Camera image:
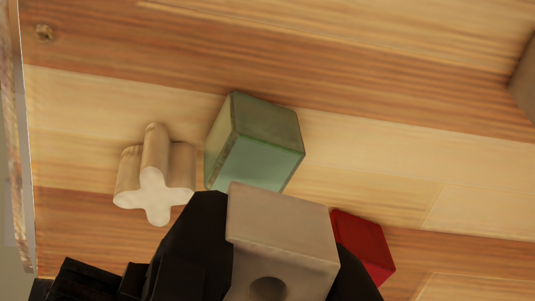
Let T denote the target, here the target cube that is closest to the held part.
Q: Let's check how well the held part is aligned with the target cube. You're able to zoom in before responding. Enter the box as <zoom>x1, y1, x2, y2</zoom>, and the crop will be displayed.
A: <zoom>90, 1, 390, 301</zoom>
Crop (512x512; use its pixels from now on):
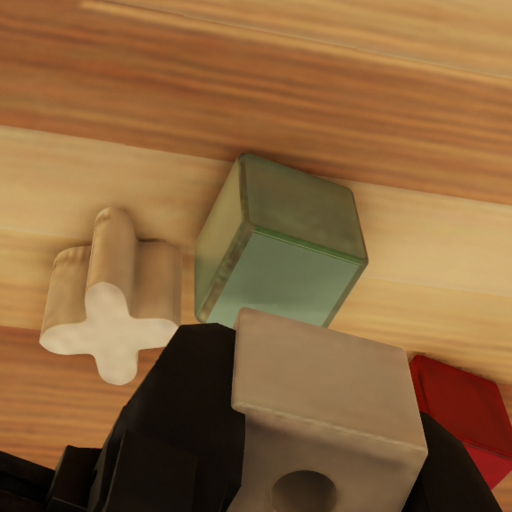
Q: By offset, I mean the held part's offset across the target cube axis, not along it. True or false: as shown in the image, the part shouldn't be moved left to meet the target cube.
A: False
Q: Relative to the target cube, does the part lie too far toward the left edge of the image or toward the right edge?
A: It lies too far toward the right edge.
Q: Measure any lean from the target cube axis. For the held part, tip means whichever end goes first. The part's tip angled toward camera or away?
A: away
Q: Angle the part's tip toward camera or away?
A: toward
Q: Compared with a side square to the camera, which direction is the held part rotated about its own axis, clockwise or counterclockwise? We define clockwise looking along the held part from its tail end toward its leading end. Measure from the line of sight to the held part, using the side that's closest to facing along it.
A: Clockwise
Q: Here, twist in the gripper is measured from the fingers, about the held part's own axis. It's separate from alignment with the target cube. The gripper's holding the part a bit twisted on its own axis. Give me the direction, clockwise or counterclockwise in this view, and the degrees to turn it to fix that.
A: Clockwise, 9°
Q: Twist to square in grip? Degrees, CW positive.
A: +9°
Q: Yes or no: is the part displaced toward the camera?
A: Yes
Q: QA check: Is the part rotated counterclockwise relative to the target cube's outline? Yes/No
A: Yes
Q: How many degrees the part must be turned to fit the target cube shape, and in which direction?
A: 7° clockwise
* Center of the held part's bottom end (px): [299, 392]
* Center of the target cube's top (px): [281, 294]
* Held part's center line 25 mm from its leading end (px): [301, 486]
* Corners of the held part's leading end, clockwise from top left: [239, 302], [407, 347], [353, 474], [195, 436]
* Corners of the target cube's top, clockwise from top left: [245, 224], [371, 264], [312, 357], [193, 324]
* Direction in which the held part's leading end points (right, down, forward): [-0.02, -0.45, 0.89]
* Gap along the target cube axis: 38 mm
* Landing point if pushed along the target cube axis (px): [283, 258]
